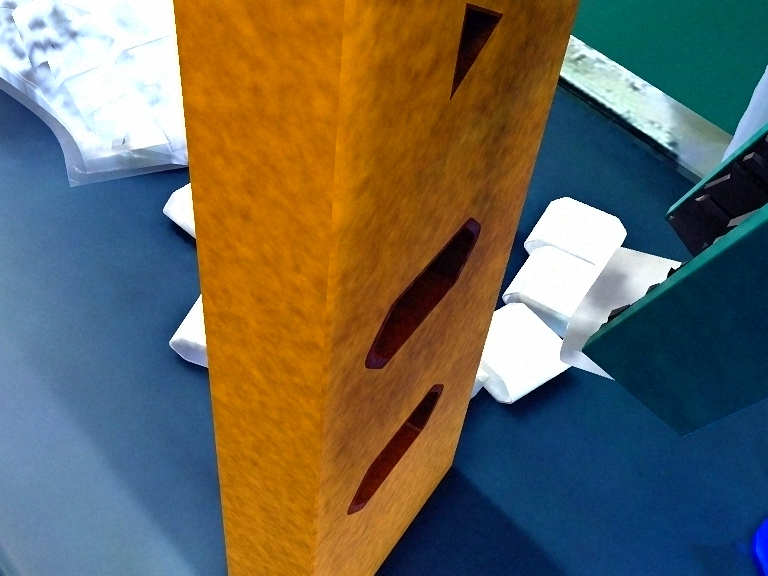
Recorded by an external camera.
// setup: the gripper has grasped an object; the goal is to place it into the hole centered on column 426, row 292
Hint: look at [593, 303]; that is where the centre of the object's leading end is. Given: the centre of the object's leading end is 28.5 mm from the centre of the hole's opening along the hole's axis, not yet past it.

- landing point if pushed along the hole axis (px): [475, 243]
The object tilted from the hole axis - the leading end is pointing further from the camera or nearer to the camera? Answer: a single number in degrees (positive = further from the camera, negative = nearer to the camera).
+10
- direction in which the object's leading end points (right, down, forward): [-0.83, -0.27, 0.48]
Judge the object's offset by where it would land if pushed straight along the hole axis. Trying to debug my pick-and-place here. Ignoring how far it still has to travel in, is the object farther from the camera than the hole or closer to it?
Farther
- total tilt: 14°
